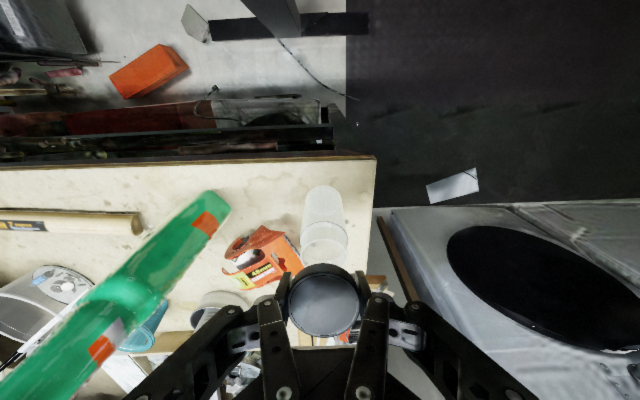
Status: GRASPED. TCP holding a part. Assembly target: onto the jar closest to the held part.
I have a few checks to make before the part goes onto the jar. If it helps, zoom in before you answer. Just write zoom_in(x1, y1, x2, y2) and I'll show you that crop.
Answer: zoom_in(270, 230, 390, 350)
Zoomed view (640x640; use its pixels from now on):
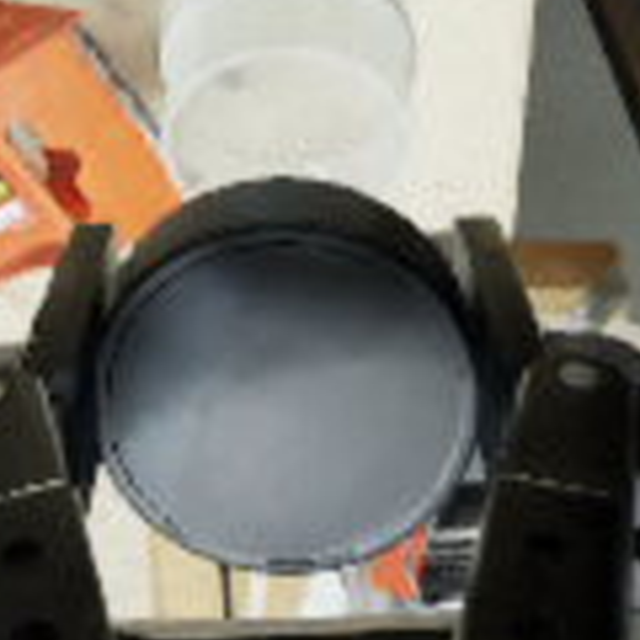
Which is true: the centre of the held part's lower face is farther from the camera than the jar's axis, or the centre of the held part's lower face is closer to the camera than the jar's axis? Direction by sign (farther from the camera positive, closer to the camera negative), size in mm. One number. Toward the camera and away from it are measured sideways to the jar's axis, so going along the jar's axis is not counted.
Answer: +5
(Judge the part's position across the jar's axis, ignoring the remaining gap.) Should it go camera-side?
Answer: Yes.
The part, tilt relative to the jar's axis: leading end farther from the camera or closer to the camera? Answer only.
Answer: farther
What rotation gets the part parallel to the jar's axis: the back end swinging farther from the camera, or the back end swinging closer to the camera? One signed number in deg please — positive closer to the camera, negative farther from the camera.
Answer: -18
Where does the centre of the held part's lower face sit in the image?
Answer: (285, 347)
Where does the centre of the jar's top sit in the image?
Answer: (287, 147)
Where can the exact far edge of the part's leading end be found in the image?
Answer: (286, 511)
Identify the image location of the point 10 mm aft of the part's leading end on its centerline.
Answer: (285, 395)
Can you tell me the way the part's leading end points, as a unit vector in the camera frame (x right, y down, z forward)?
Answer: [0.02, -0.18, 0.98]
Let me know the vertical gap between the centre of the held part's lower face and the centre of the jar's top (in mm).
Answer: 33 mm
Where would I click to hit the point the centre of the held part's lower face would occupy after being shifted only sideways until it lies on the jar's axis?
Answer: (288, 321)
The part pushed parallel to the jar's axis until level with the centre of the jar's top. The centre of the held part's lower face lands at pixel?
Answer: (285, 172)
